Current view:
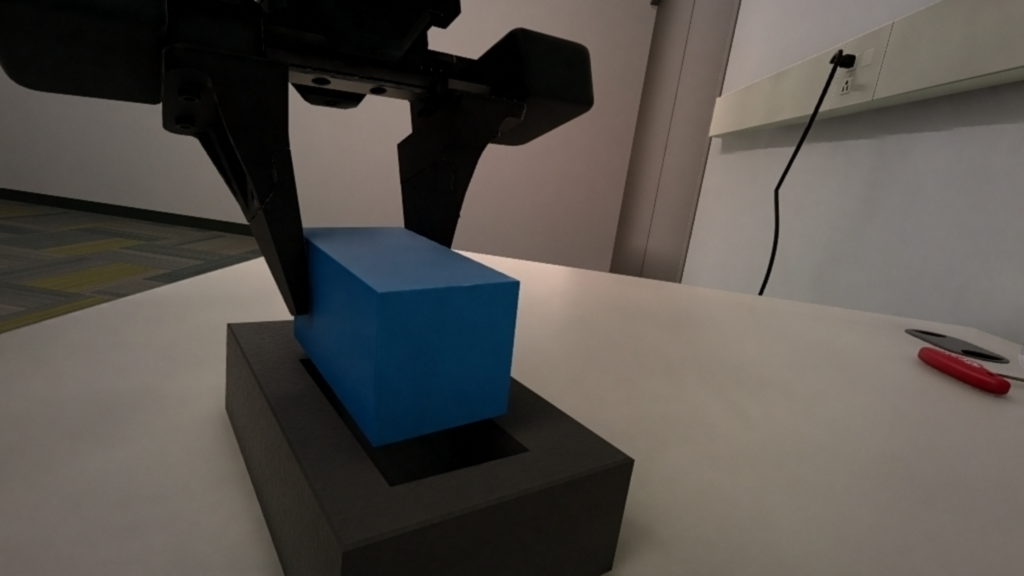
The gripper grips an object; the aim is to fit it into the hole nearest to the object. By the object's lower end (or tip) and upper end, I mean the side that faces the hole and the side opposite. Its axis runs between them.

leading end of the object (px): [388, 370]
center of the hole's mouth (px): [400, 399]
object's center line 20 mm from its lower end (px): [390, 312]
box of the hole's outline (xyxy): [298, 349, 530, 487]
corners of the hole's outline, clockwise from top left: [298, 359], [407, 349], [530, 451], [390, 487]
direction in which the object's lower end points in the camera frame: [-0.10, 0.96, 0.27]
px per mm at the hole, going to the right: 3.2
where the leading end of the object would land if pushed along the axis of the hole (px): [386, 387]
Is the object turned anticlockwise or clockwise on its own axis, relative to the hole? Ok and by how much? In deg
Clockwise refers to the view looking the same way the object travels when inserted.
1° clockwise
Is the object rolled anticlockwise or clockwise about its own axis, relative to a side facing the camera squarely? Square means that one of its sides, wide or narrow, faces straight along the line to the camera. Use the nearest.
anticlockwise
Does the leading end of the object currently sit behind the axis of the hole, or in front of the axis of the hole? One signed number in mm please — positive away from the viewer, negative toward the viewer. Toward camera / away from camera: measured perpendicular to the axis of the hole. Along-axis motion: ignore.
9
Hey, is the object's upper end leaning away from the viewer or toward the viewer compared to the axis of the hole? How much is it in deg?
2° toward
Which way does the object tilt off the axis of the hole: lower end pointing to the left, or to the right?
right
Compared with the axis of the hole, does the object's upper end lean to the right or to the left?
left
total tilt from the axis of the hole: 3°
